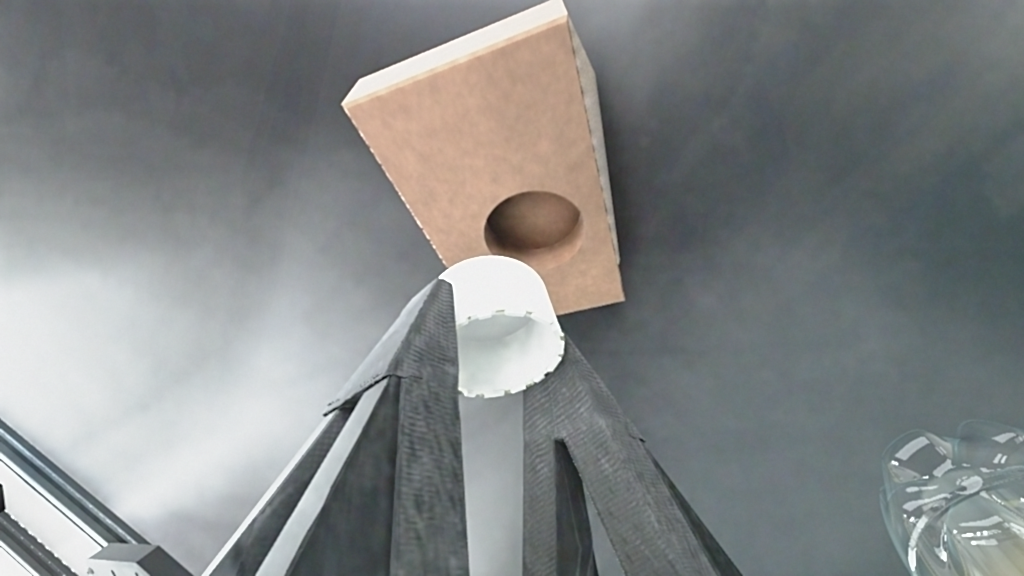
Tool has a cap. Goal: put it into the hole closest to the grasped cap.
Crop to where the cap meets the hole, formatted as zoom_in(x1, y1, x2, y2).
zoom_in(330, 100, 640, 410)
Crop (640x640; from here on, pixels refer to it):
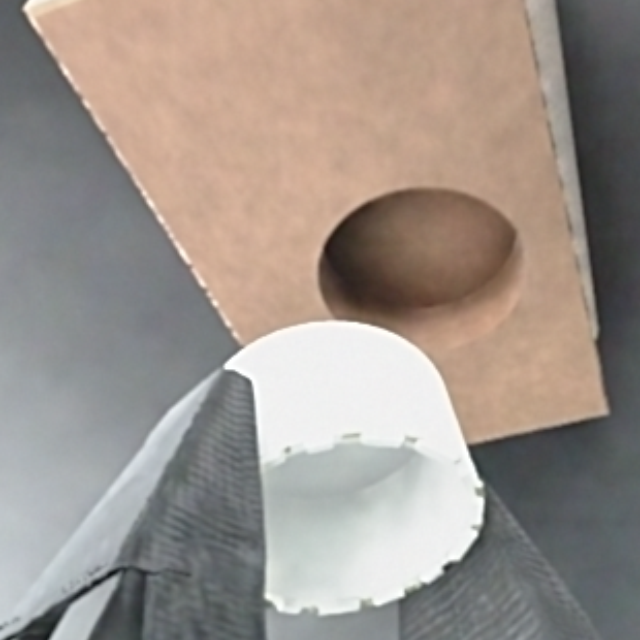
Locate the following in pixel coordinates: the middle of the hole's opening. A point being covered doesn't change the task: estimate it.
(421, 277)
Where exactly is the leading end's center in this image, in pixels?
(322, 413)
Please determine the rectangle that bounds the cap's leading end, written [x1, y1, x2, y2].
[199, 317, 440, 492]
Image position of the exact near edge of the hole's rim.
(425, 186)
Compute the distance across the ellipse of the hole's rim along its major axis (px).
210 px
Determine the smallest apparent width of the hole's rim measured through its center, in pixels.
164 px
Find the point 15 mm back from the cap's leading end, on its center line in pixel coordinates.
(340, 510)
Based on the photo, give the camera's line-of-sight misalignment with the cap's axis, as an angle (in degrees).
45°
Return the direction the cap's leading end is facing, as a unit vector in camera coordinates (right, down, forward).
[-0.17, -0.68, 0.71]
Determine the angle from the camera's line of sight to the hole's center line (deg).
39°
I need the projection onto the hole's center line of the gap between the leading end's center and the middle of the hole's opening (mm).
29.1 mm
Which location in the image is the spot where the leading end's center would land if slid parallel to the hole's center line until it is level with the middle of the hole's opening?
(331, 265)
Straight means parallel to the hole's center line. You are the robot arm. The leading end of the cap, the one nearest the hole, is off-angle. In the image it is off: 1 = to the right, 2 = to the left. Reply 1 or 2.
2
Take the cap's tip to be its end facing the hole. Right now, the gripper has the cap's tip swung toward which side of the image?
Left
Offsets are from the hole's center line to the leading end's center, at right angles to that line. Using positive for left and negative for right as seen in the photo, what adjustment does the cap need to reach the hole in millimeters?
-13.4 mm
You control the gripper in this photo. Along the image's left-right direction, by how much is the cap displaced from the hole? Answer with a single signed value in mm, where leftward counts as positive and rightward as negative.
+13.4 mm
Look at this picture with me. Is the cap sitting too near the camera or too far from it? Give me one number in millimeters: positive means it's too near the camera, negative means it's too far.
+2.4 mm
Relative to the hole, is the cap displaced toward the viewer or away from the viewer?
Toward the viewer
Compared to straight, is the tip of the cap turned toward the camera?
No
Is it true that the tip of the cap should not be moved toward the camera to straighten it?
No
